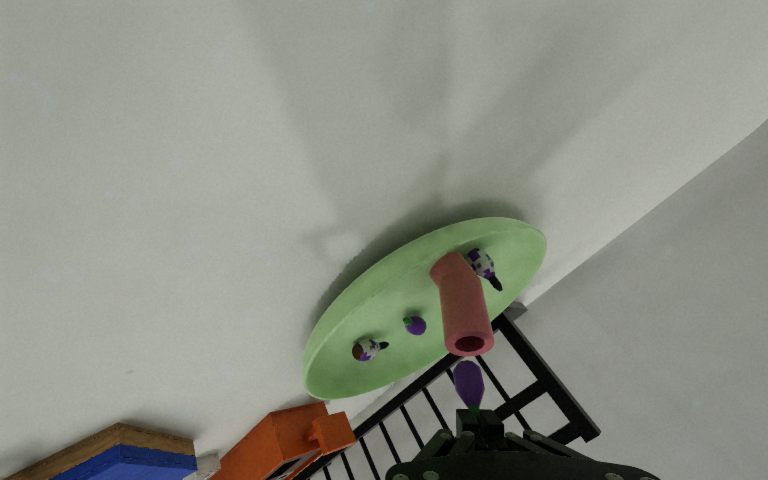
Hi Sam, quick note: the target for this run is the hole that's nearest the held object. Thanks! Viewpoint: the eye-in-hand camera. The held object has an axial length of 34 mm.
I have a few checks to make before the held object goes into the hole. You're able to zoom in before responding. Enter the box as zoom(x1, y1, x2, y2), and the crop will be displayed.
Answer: zoom(390, 300, 530, 440)
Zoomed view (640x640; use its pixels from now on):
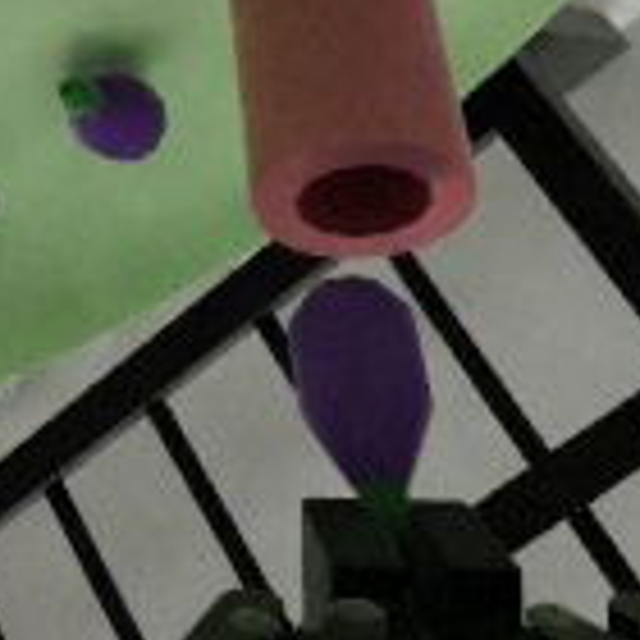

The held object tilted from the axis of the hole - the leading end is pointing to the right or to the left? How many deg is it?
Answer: left, 2°

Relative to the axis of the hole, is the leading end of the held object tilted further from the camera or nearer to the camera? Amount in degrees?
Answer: further, 1°

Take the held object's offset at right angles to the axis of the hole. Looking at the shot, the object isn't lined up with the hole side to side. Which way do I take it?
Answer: Right

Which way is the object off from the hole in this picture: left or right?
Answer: left

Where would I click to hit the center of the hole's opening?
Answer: (363, 202)

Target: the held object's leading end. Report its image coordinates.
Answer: (346, 298)

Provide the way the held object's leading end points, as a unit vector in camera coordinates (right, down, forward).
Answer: [0.01, -0.65, 0.76]

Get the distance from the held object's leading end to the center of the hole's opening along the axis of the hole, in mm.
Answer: 13.0 mm

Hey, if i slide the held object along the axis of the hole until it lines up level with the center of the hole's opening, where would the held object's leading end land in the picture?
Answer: (332, 202)

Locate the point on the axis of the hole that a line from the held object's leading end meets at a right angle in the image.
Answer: (379, 297)

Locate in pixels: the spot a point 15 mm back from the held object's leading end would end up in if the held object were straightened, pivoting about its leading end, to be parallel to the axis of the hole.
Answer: (364, 420)
